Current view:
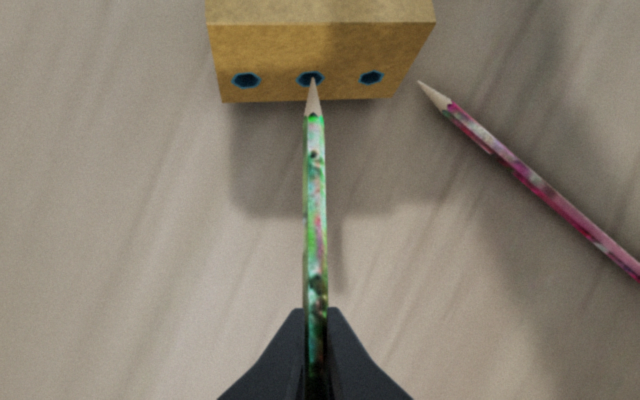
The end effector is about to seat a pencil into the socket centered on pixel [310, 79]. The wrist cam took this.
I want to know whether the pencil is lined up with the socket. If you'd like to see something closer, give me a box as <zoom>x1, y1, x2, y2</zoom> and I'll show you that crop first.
<zoom>220, 0, 390, 170</zoom>
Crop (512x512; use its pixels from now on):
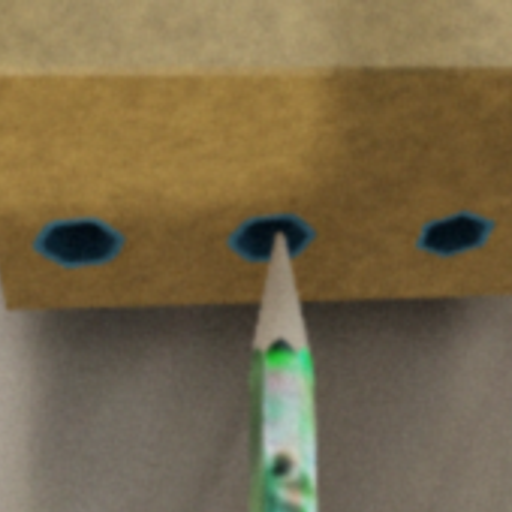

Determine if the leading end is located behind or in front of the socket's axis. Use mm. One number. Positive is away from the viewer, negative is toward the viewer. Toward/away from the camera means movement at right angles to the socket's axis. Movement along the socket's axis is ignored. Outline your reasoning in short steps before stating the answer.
Leading end at (279, 235), socket at (271, 238)
Gap along the axis ≈ 5.3 mm
Pushed straight in, it lands at (275, 198)
Its miss has a component of 40.2 px toward the viewer
Scale that way ≈ 4.35 px/mm
Offset = 40.2 / 4.35 = 9.2 mm
=> -9.2

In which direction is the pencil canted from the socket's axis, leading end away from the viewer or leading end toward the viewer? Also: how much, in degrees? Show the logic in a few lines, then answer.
If it were straight, the pencil would be seen about 58° from end-on
It's seen about 50° from end-on
Its rear end leans 58 - 50 = 8° toward the viewer, so its leading end points away from the viewer
=> 8° away

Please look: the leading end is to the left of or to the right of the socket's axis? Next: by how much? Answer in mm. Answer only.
1.0 mm right

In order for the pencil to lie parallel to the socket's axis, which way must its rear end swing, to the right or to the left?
right

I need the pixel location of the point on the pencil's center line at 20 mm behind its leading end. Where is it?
(281, 370)

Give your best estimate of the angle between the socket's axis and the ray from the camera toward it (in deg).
58

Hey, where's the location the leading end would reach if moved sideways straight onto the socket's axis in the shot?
(275, 274)
